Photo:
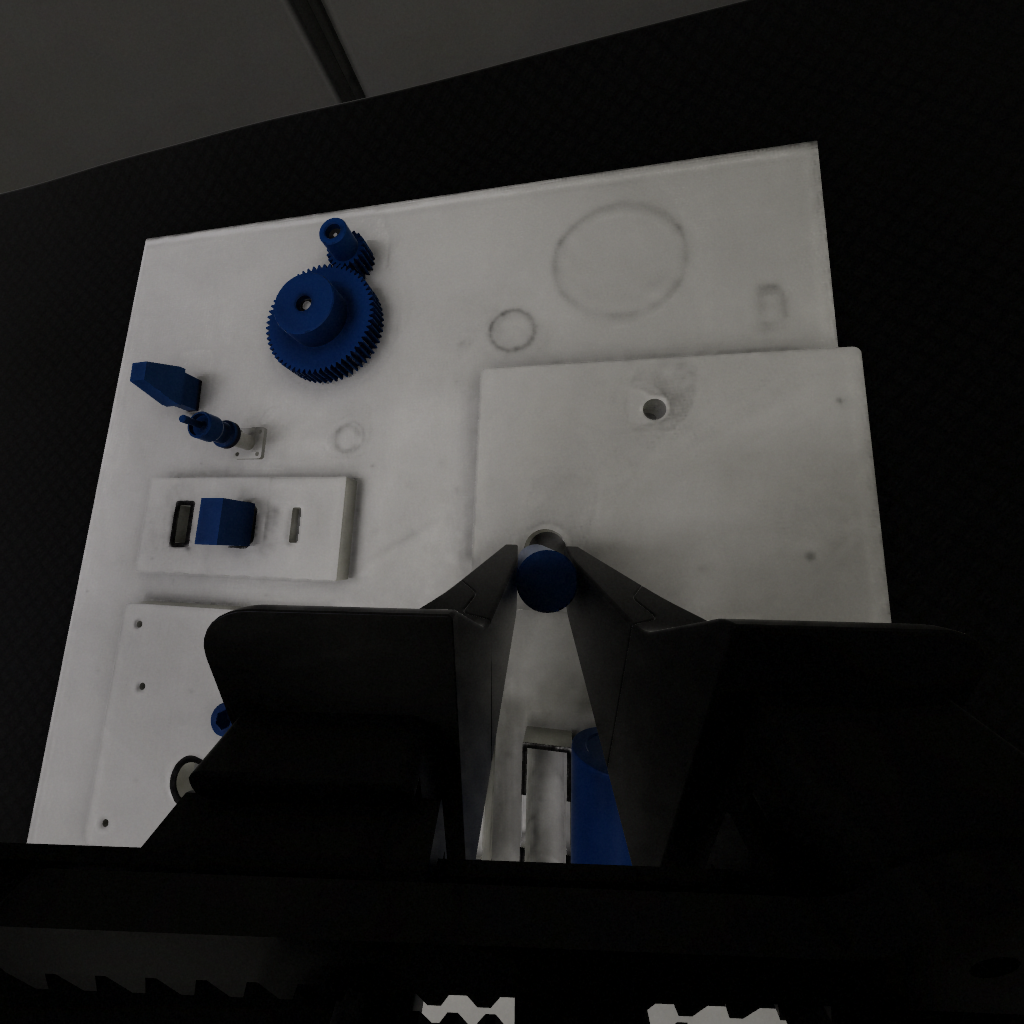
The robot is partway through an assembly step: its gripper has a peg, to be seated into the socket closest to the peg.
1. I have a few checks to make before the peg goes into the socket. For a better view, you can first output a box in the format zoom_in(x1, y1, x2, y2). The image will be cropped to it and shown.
zoom_in(470, 510, 590, 630)
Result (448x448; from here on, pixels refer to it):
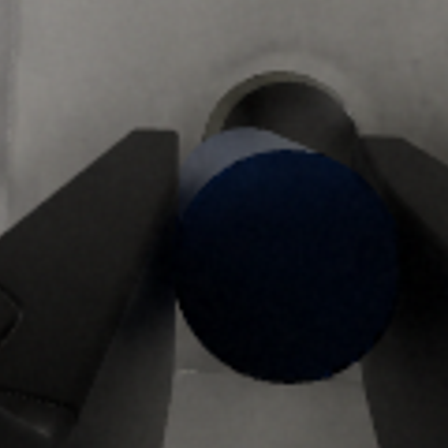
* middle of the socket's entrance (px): [281, 150]
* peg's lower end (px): [246, 202]
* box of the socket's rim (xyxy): [203, 72, 360, 229]
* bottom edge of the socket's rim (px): [282, 230]
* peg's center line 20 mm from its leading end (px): [259, 222]
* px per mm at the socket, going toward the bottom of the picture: 9.2
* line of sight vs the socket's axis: 4°
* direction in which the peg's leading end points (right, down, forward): [0.01, 0.06, 1.00]
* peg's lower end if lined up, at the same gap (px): [279, 149]
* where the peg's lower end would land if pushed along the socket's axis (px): [248, 202]

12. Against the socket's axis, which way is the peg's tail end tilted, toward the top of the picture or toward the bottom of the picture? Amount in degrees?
4° down

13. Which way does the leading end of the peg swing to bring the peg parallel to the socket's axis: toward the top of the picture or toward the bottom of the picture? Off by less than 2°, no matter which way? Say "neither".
down

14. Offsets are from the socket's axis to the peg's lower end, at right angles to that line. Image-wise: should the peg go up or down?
Up

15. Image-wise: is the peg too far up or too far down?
Too far down

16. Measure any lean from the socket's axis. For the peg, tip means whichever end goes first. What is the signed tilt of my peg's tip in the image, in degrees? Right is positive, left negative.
-8°

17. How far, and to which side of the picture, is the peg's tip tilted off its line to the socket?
8° to the left

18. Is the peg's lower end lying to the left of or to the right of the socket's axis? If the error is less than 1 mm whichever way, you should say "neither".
left

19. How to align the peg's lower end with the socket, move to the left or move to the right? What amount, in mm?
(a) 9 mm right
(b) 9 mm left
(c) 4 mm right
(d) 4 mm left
c
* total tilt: 9°
